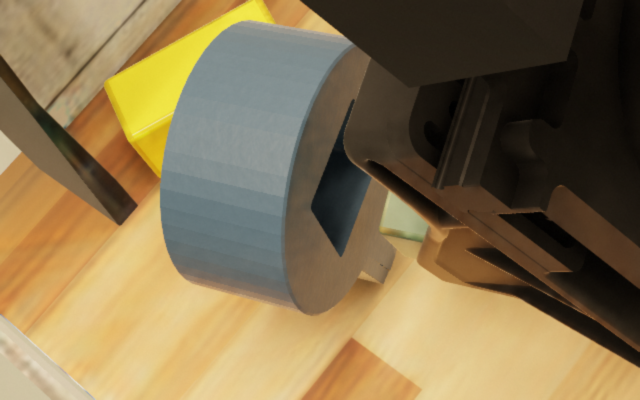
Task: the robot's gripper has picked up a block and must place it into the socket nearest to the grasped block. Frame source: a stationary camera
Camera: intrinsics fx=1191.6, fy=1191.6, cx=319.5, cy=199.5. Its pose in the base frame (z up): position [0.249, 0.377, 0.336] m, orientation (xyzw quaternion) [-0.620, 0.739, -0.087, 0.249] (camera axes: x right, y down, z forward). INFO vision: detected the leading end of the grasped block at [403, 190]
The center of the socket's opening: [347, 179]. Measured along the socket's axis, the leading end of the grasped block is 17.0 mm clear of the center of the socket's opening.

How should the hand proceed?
Swing the block's rear end 2 deg towards the camera, pivoting on its leading end. Roll it 11 deg clockwise, as seen from its rear end. Move the block 1.8 mm away from the camera. Then guide it straight in.
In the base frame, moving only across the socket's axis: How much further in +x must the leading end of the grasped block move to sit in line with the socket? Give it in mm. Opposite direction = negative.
0.3
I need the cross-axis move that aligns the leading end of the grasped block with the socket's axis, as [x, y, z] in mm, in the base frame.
[0.3, -0.2, -1.8]
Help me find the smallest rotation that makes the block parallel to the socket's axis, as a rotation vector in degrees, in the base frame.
[-2, 1, -2]
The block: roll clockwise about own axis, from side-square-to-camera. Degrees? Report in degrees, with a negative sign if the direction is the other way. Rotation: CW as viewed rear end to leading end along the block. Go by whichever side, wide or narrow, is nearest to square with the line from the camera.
12
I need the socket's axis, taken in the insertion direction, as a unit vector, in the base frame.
[0.46, 0.89, 0.00]
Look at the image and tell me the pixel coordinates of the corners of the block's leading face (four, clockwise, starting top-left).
[405, 120], [429, 152], [402, 256], [375, 233]
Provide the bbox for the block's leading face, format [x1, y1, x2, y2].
[375, 120, 429, 256]
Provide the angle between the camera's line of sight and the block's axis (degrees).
74
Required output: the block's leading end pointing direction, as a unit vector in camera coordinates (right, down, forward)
[-0.92, -0.19, 0.34]
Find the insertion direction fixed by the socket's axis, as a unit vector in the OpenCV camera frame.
[-0.90, -0.21, 0.38]
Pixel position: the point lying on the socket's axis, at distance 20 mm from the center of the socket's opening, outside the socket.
[416, 195]
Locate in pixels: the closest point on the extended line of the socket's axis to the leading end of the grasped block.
[405, 192]
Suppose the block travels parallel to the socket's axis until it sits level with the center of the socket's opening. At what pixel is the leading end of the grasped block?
[345, 178]
